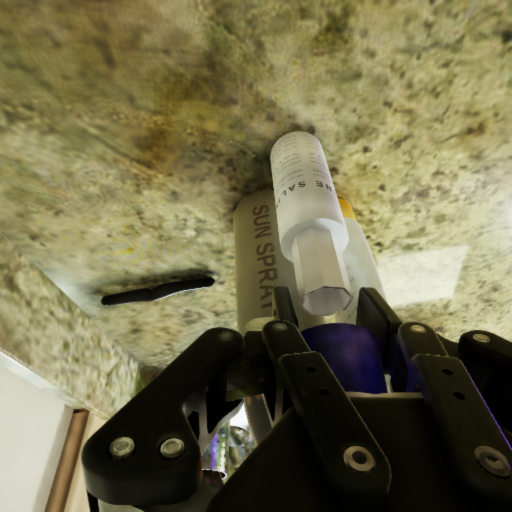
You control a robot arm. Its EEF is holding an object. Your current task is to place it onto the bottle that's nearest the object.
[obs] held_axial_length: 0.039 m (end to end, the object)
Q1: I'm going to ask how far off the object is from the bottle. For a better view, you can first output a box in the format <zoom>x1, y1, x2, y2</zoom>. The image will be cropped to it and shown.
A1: <zoom>250, 240, 410, 400</zoom>
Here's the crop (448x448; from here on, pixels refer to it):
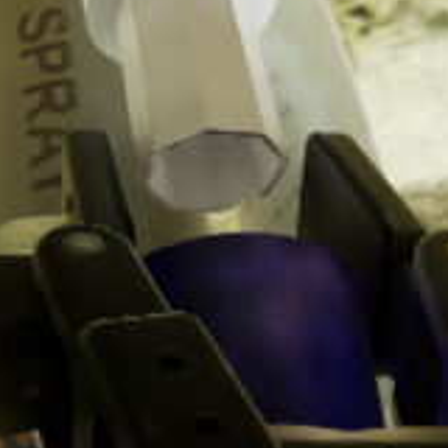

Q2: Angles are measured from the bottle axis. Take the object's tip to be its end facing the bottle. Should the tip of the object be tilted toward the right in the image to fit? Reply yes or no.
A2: no

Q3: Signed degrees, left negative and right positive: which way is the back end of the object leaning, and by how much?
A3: -3°

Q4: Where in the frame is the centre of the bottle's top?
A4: (213, 173)

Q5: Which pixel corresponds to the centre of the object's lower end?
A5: (230, 292)

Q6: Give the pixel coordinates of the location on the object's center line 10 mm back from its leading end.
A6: (239, 358)

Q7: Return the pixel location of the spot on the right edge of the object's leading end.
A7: (355, 279)

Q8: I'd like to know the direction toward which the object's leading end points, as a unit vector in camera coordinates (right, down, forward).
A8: [0.01, -0.75, 0.66]

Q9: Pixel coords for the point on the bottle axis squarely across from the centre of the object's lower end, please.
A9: (238, 290)

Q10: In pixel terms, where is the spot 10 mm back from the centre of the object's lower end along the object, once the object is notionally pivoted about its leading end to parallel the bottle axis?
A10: (243, 357)

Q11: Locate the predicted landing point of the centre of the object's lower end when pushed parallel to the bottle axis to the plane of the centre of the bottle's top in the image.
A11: (207, 176)
